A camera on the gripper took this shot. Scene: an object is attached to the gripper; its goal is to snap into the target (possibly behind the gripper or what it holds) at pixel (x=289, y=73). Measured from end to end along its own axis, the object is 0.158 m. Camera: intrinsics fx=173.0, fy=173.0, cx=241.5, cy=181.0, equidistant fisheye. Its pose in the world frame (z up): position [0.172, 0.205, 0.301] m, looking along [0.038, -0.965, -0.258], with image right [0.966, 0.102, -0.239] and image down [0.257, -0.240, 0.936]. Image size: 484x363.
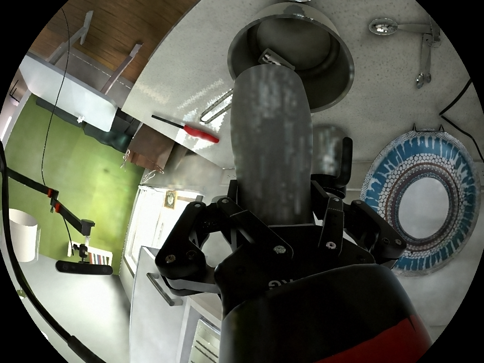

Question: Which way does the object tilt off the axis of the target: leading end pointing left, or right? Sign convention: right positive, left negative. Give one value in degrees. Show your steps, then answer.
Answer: Leading end at (268, 86)
50 mm back along its center line: (271, 123)
If it were straight, that would be at (260, 118)
The difference has a component of 11.2 px right
At about 0.98 px/mm, that's 11.2 / 0.98 = 11.4 mm
Its back end leans asin(11.4 / 50) = 13° that way, so its leading end points left
Answer: -13

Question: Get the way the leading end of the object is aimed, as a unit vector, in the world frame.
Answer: [-0.24, 0.10, -0.96]

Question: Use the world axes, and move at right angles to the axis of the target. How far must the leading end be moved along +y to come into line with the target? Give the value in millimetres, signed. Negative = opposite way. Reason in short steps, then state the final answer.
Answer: Move right ≈ 23.5 mm, along [0.99, 0.14, 0.00]
Move farther from the camera ≈ 3.8 mm, along [0.14, -0.99, 0.00]
y: 23.5 × 0.14 + 3.8 × -0.99 = -0.5 mm
Answer: -0.5

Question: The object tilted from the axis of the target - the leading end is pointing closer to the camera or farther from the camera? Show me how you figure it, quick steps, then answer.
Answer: If it were straight, the object would be seen about 42° from end-on
It's seen about 50° from end-on
Its back end leans 50 - 42 = 8° farther from the camera, so its leading end points closer to the camera
Answer: closer

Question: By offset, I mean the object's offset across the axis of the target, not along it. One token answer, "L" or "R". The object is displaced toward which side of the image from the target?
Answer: L

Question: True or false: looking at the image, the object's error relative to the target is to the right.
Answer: False

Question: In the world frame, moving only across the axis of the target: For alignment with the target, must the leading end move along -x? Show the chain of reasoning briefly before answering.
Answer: Move right ≈ 23.5 mm, along [0.99, 0.14, 0.00]
Move farther from the camera ≈ 3.8 mm, along [0.14, -0.99, 0.00]
x: 23.5 × 0.99 + 3.8 × 0.14 = 23.8 mm
Answer: no
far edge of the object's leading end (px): (265, 104)
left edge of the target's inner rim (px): (230, 64)
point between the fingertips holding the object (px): (272, 186)
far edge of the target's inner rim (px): (280, 110)
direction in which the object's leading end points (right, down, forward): [0.00, -0.99, 0.15]
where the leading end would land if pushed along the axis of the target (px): (272, 67)
